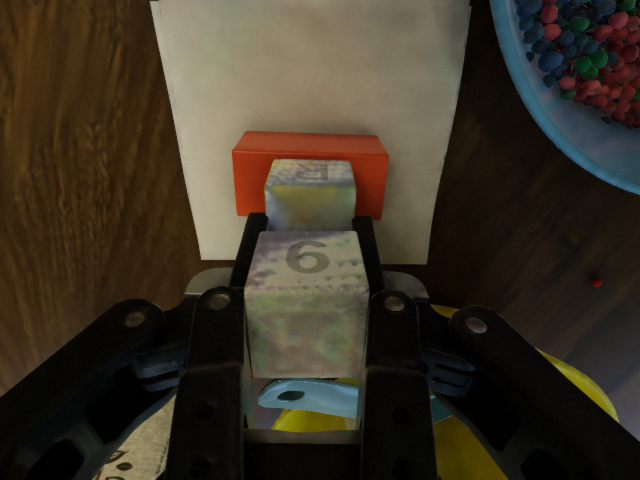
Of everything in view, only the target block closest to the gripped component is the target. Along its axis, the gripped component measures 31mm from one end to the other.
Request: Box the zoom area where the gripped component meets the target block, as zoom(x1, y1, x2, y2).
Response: zoom(190, 130, 440, 380)
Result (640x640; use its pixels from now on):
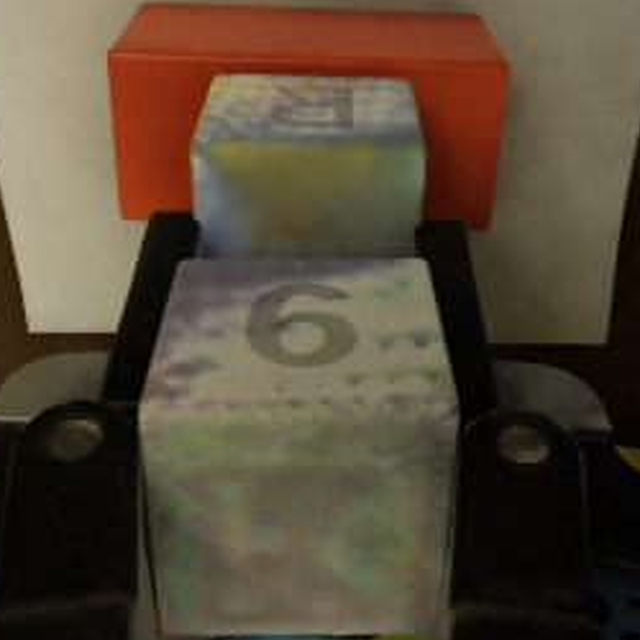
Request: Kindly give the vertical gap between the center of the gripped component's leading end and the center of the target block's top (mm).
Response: 11.5
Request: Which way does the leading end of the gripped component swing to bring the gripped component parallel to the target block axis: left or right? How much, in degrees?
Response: 0°
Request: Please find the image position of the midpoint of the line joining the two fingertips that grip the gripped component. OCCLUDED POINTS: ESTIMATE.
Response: [305, 270]
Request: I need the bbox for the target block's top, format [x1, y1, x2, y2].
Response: [188, 143, 428, 348]
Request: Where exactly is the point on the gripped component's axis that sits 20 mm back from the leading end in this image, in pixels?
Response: [301, 464]
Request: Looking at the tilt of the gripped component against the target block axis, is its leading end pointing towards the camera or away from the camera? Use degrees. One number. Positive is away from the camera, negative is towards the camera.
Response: 0
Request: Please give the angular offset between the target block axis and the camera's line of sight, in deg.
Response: 27
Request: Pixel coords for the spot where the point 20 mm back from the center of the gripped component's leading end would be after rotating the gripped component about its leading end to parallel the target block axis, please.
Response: [299, 465]
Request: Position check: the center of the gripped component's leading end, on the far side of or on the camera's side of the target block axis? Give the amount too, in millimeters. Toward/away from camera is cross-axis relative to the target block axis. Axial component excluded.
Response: 9.4 mm to the far side
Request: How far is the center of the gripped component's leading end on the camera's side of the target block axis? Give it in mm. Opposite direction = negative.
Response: -9.4
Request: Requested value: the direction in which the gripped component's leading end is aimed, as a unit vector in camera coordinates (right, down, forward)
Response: [-0.01, -0.48, 0.88]
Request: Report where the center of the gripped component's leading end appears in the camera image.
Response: [303, 360]
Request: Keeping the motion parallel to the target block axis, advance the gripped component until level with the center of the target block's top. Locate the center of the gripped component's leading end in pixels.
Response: [304, 313]
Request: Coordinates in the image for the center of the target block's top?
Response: [307, 251]
